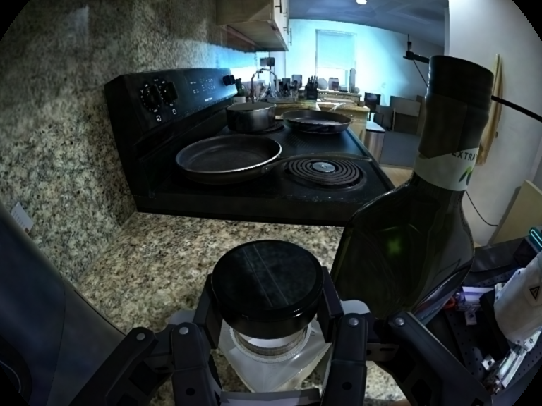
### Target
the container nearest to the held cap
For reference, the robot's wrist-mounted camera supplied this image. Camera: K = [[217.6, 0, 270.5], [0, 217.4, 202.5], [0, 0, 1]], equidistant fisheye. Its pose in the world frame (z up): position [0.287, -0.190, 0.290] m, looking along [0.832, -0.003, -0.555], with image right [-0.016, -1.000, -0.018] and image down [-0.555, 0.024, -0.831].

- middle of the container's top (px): (269, 314)
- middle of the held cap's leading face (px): (268, 296)
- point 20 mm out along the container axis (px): (268, 298)
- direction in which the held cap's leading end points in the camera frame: [0.02, 0.90, 0.44]
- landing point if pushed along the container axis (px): (269, 315)
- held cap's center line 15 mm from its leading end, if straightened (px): (267, 280)
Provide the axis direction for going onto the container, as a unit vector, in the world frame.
[0.00, 0.00, -1.00]
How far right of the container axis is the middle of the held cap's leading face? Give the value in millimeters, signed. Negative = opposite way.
-0.2
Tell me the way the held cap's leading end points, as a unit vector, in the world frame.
[-0.13, 0.00, -0.99]
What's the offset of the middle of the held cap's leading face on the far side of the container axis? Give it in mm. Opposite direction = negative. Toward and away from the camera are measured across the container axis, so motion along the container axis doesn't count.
-0.9
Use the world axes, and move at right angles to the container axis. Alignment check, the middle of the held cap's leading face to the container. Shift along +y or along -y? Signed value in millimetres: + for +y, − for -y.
-0.2
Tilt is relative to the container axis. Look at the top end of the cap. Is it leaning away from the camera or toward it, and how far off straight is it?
Away from the camera, 8 degrees
